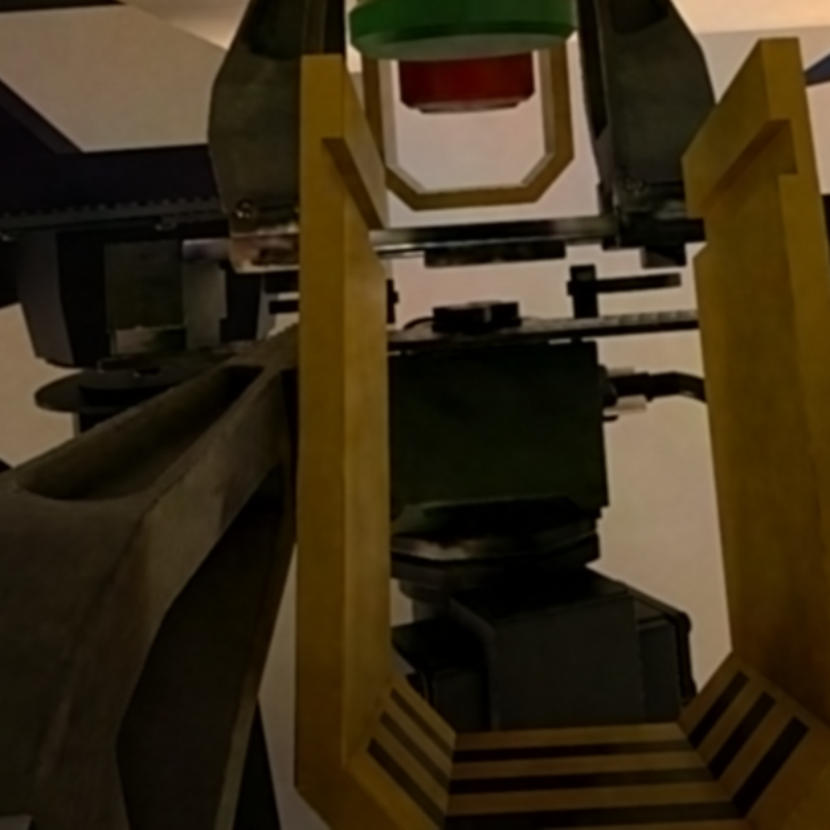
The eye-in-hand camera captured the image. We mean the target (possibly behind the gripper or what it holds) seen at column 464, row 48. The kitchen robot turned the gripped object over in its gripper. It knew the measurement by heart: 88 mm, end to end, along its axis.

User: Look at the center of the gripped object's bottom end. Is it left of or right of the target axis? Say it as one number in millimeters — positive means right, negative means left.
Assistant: +10
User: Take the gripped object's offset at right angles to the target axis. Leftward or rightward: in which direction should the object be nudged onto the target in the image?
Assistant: Leftward
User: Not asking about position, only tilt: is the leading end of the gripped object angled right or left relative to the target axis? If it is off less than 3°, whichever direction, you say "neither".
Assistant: neither
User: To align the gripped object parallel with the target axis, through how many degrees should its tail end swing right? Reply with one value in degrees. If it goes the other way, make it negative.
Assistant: +1
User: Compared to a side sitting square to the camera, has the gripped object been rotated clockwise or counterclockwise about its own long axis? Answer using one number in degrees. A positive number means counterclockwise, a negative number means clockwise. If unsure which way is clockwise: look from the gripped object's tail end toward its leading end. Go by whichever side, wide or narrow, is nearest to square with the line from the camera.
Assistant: -4
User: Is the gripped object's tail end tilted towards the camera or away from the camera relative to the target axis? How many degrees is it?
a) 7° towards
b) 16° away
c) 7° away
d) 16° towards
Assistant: d
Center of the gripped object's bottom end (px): (540, 113)
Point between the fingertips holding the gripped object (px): (555, 374)
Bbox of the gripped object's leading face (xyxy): [300, 35, 799, 170]
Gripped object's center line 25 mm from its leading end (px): (551, 290)
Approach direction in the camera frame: [-0.07, -1.00, 0.01]
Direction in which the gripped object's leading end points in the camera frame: [-0.04, -0.96, 0.29]
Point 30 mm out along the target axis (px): (478, 260)
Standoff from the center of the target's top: 10 mm
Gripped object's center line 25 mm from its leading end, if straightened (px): (553, 291)
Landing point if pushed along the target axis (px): (536, 43)
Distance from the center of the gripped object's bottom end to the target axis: 10 mm
